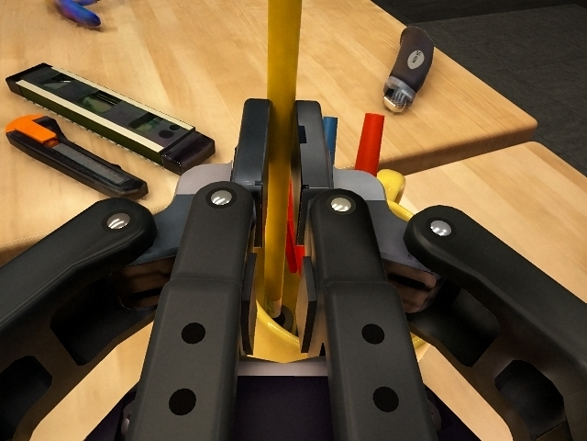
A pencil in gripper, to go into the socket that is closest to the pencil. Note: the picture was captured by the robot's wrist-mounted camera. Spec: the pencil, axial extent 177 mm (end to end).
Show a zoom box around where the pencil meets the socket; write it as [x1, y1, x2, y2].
[220, 260, 320, 360]
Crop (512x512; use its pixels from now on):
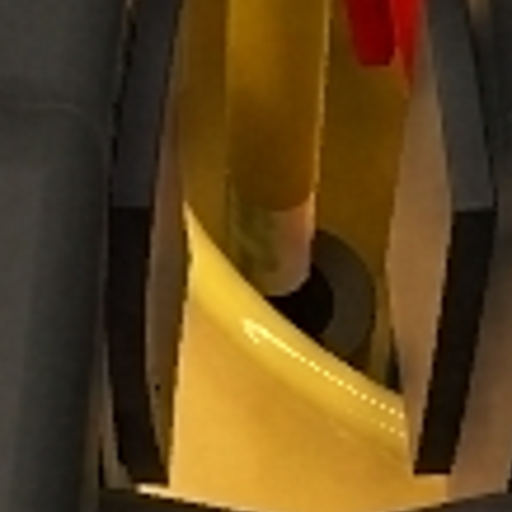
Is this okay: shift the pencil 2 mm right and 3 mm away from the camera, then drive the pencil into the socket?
Yes. It's already straight, so go ahead.
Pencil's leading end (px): (267, 260)
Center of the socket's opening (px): (290, 297)
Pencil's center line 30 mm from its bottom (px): (275, 62)
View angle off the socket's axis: 30°
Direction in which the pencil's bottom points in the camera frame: [-0.06, 0.68, 0.73]
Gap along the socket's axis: 12 mm
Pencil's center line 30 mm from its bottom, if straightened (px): (279, 60)
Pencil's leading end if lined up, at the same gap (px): (295, 231)
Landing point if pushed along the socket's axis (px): (263, 325)
